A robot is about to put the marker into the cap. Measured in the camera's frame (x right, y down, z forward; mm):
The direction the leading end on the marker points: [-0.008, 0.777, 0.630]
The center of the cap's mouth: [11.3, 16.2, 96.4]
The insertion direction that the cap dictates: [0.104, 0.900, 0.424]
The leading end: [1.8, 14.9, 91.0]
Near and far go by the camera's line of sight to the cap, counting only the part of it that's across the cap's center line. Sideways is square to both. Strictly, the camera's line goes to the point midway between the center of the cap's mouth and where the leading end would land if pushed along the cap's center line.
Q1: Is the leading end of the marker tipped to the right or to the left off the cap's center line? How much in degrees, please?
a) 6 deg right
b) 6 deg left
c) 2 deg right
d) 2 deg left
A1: b

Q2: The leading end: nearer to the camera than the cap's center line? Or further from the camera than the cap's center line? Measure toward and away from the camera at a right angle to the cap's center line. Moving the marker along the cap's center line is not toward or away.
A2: Nearer

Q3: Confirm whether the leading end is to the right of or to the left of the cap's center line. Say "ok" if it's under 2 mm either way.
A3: Left

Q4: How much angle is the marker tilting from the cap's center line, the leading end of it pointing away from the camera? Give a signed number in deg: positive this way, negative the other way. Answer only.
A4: 14
